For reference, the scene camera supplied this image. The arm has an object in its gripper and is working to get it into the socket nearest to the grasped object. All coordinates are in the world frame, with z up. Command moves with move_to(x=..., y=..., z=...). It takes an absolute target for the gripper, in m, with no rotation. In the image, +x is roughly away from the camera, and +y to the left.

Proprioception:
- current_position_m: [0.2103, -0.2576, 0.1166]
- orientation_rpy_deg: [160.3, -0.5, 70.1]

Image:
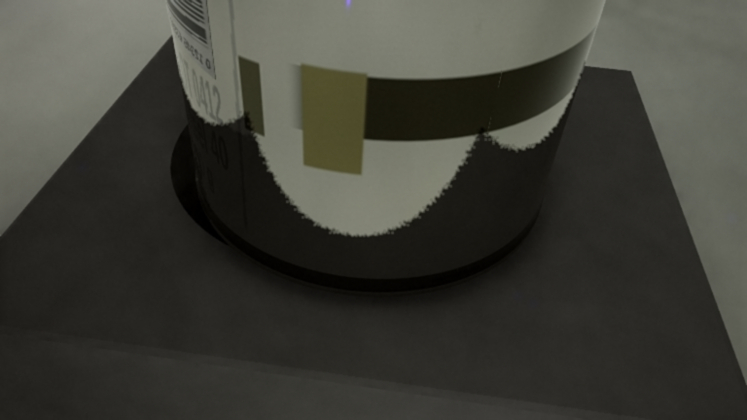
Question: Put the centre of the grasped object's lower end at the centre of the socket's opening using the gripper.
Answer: move_to(x=0.2162, y=-0.2498, z=0.1151)
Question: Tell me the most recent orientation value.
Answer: [160.3, -0.5, 70.1]
